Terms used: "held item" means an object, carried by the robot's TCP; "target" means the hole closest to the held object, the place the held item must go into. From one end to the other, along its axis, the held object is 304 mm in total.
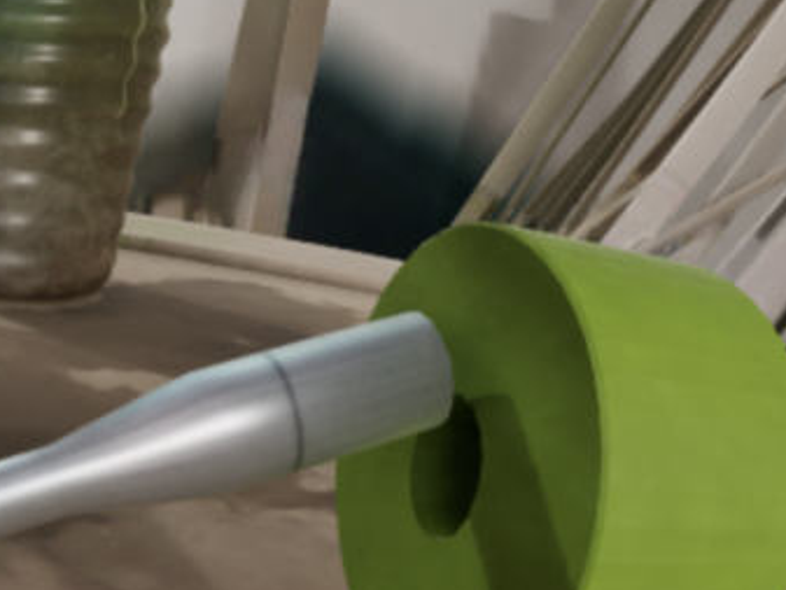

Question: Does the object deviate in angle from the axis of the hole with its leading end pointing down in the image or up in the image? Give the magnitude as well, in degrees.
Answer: up, 21 degrees
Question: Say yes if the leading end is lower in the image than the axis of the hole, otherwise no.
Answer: no
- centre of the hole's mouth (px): (444, 466)
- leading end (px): (425, 368)
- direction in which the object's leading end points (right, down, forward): [0.89, -0.32, 0.34]
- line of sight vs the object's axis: 61 degrees
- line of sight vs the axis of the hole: 58 degrees
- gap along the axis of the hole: 0.0050 m
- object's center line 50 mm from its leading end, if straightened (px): (25, 333)
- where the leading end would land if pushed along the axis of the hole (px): (458, 372)
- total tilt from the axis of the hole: 21 degrees
